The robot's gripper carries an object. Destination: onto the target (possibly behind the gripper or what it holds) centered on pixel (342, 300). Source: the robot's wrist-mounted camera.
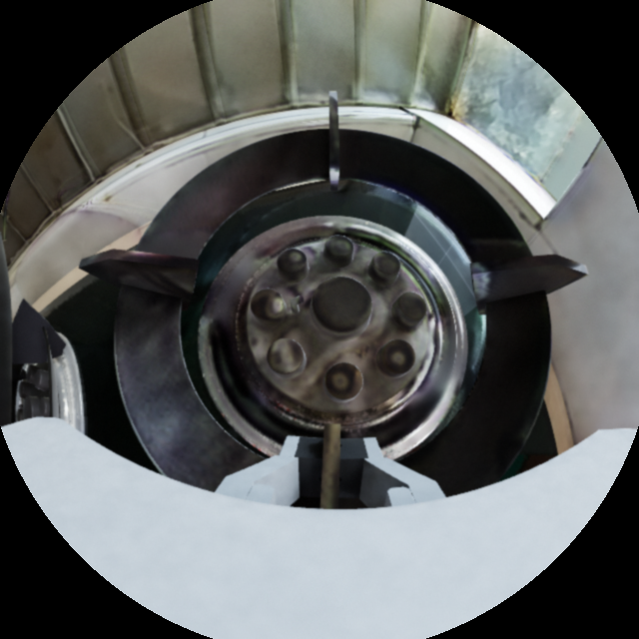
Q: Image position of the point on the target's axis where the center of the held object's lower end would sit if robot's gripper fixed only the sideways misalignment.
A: (345, 289)
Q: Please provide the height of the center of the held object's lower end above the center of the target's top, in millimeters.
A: 14.3
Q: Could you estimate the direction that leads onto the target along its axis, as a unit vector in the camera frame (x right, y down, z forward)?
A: [-0.02, 0.39, 0.92]
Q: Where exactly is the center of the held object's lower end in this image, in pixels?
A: (333, 307)
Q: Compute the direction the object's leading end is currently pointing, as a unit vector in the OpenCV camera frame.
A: [0.05, 0.28, 0.96]
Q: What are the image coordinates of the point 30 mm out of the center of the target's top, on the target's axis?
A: (348, 275)
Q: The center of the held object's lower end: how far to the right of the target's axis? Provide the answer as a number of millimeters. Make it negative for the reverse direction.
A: -4.6
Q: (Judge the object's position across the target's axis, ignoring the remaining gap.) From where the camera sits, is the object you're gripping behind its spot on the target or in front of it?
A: In front
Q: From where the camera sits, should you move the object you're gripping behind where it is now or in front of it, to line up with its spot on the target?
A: Behind
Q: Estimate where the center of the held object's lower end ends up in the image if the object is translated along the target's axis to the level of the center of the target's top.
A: (332, 317)
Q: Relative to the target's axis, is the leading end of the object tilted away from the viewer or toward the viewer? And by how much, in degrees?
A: 7° away
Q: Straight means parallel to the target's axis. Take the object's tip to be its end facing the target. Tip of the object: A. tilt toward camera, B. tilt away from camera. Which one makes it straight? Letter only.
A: A
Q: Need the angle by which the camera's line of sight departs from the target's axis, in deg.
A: 29
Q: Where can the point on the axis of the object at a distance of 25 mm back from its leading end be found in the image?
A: (334, 290)
